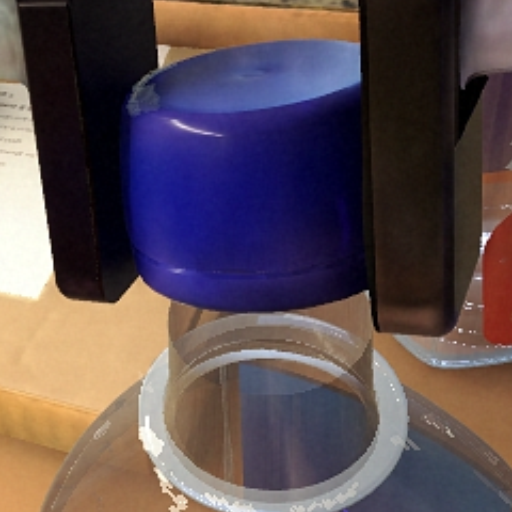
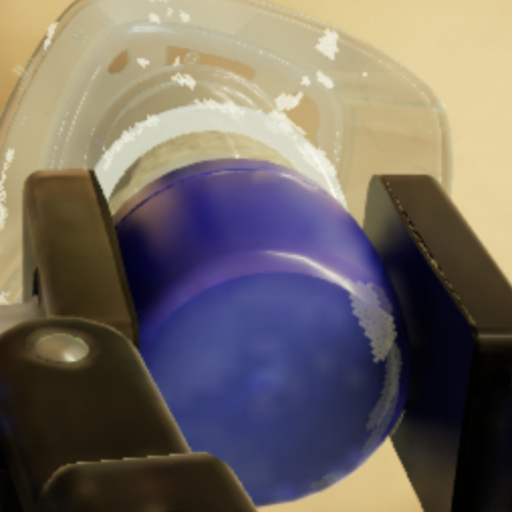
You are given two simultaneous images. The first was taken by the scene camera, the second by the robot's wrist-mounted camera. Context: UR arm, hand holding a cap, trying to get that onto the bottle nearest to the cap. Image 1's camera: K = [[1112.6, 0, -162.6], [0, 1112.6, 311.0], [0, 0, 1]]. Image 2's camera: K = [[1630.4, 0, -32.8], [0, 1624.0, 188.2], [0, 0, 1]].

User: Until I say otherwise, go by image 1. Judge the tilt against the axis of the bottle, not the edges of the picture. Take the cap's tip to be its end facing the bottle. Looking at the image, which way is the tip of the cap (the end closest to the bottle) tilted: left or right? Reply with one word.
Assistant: right
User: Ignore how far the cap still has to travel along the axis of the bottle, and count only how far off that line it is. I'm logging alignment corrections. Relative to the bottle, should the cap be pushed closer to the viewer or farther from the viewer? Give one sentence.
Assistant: It should be pushed closer to the viewer.
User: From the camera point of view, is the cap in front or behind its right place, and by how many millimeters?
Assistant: Behind, 1.8 mm
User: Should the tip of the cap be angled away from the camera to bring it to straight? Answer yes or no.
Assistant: yes
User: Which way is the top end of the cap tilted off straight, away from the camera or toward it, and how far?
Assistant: Away from the camera, 22 degrees
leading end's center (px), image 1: x=267, y=256
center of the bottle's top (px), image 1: x=266, y=317
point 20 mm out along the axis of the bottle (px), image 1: x=265, y=197
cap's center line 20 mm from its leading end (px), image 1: x=254, y=89
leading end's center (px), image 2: x=222, y=283
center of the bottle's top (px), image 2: x=216, y=257
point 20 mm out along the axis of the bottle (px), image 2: x=223, y=279
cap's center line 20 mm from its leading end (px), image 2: x=261, y=380
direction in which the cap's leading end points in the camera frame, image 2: [-0.04, -0.40, 0.91]
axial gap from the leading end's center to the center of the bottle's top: 8.9 mm
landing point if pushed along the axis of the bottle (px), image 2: x=219, y=273
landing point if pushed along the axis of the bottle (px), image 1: x=267, y=306
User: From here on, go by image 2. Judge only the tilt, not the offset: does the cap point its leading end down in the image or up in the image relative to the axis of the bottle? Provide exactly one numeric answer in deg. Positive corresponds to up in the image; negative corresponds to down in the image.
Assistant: +20
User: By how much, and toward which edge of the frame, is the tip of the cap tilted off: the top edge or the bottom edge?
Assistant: 20° toward the top edge
